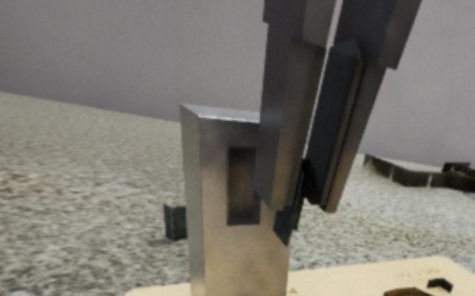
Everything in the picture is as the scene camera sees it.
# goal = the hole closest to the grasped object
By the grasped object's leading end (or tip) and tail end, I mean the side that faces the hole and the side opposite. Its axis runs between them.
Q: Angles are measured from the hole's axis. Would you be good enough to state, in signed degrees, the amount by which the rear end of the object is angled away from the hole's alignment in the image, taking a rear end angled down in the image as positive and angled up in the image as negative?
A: +6°
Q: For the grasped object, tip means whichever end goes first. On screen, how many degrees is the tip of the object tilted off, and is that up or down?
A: 6°, up
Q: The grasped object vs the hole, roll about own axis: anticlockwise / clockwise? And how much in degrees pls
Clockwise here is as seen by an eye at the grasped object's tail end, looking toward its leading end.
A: 4° clockwise
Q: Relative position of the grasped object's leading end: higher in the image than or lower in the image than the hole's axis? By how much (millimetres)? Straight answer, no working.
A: 2 mm higher
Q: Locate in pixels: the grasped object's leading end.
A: (291, 195)
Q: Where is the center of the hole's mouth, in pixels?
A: (244, 187)
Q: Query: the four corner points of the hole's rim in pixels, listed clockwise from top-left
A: (227, 145), (263, 147), (260, 224), (227, 226)
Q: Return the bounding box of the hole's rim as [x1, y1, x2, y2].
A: [227, 145, 263, 226]
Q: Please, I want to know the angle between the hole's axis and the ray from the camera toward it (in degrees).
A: 26
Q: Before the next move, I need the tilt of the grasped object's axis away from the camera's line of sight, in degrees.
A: 34
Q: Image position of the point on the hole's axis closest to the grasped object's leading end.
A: (267, 207)
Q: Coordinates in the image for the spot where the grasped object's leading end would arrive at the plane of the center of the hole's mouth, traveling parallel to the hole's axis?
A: (266, 177)
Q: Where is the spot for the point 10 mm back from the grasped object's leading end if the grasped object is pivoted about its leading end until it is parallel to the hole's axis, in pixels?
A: (305, 205)
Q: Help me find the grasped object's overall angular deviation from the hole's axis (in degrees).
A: 6
